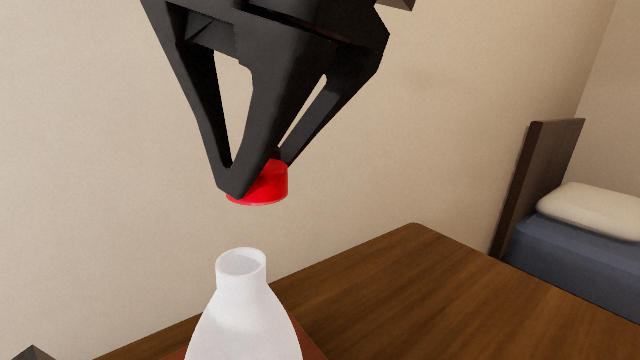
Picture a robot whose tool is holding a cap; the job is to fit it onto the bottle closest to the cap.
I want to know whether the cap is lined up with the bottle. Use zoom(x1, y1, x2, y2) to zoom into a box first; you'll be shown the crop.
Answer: zoom(190, 150, 340, 300)
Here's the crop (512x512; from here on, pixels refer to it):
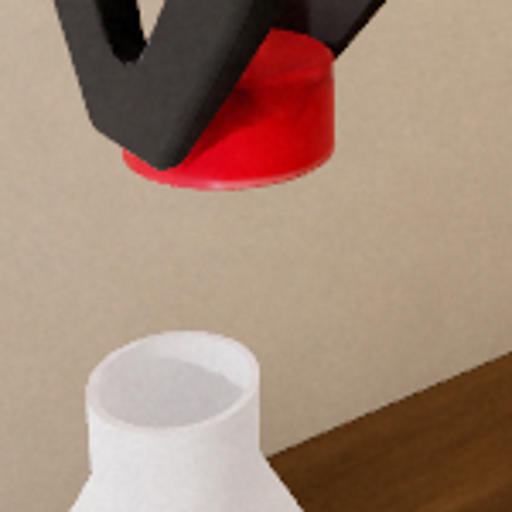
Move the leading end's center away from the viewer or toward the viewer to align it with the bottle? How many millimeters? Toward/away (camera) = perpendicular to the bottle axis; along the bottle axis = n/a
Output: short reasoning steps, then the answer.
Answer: Leading end at (231, 149), bottle at (174, 378)
Gap along the axis ≈ 31.7 mm
Pushed straight on, it lands at (233, 329)
Its miss has a component of 42.4 px away from the viewer
Scale that way ≈ 3.74 px/mm
Offset = 42.4 / 3.74 = 11.3 mm
Final answer: toward, 11.3 mm
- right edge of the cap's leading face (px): (334, 143)
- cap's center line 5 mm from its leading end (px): (230, 117)
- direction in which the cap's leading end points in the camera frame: [-0.04, 0.95, 0.32]
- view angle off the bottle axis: 54°
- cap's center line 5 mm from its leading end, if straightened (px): (230, 118)
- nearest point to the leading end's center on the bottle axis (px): (167, 182)
